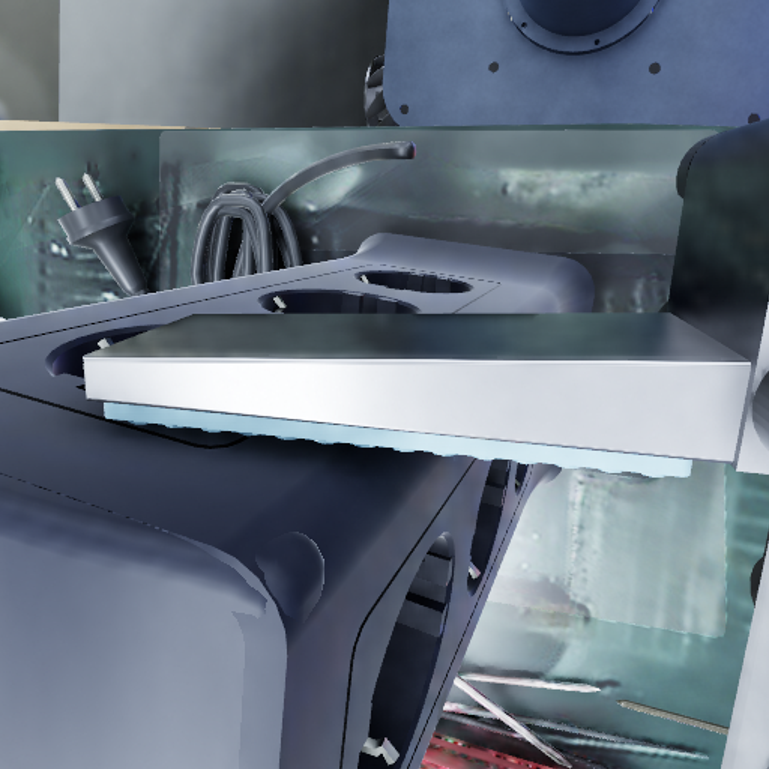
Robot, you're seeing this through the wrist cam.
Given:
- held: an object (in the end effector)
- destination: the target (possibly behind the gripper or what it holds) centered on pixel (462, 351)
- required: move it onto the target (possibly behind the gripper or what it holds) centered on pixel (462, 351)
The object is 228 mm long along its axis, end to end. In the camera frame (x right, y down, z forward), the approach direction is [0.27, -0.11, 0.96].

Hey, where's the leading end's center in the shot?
(456, 358)
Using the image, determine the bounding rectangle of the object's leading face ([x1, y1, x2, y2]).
[340, 229, 600, 492]
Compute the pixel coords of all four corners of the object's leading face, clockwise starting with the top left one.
(358, 229), (600, 261), (558, 492), (340, 436)
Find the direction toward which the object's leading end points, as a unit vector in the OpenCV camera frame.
[0.33, -0.17, 0.93]
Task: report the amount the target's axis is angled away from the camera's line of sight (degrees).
14 degrees
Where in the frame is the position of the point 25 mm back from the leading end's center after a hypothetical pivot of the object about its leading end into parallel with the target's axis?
(443, 367)
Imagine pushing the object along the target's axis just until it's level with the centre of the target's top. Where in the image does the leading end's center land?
(464, 352)
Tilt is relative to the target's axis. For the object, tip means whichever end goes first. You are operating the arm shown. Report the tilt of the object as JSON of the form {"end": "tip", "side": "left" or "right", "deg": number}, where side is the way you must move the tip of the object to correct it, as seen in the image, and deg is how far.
{"end": "tip", "side": "left", "deg": 3}
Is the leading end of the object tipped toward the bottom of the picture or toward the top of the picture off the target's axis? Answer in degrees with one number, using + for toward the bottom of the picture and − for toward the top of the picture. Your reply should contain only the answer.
-4
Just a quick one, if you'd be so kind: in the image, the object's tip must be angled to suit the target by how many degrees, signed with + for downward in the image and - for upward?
+4°
